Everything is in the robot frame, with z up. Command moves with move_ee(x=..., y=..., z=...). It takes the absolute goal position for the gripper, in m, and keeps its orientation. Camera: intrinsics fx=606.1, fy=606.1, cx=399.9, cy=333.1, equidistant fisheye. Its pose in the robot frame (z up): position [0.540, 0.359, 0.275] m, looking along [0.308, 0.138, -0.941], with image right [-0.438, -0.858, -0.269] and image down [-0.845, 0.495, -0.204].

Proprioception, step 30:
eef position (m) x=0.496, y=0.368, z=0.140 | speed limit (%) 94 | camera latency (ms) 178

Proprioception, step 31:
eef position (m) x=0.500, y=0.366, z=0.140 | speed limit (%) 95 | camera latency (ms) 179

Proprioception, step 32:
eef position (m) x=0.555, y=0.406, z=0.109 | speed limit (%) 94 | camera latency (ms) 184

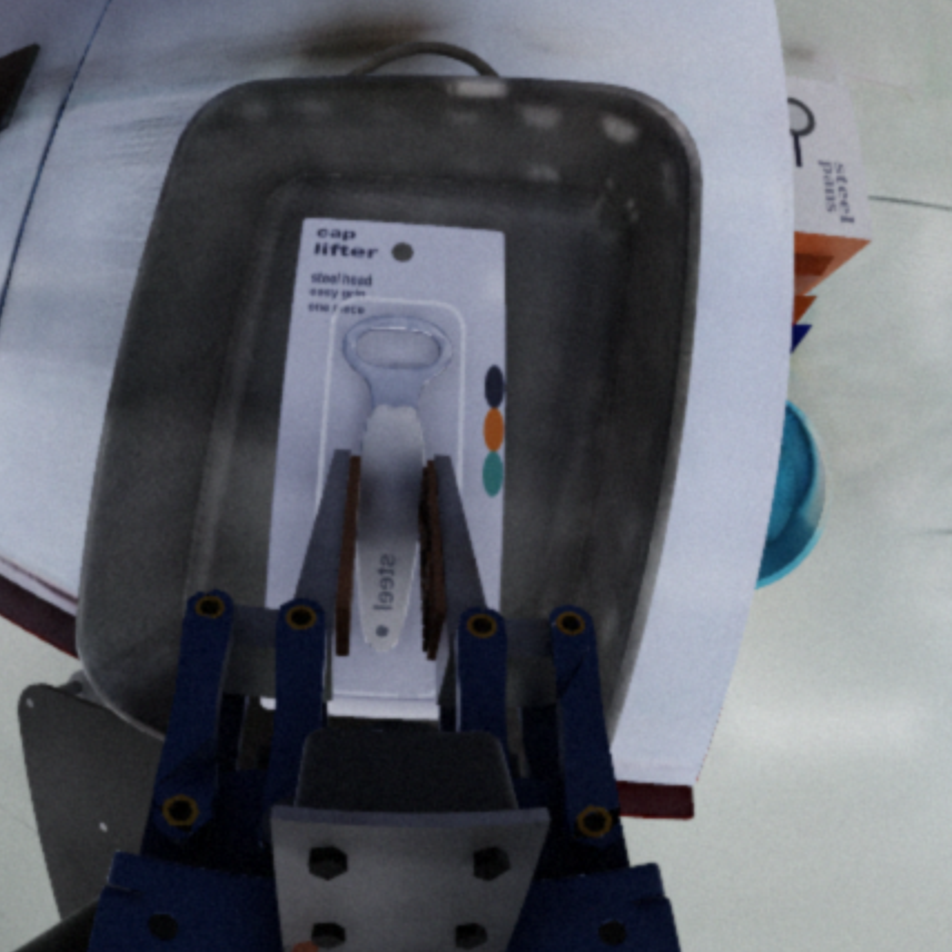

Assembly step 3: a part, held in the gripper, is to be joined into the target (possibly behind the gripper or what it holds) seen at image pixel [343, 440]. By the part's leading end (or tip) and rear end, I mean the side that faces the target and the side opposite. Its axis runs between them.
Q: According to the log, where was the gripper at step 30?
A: x=0.496, y=0.368, z=0.140
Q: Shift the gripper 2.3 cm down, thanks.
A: move_ee(x=0.555, y=0.406, z=0.086)
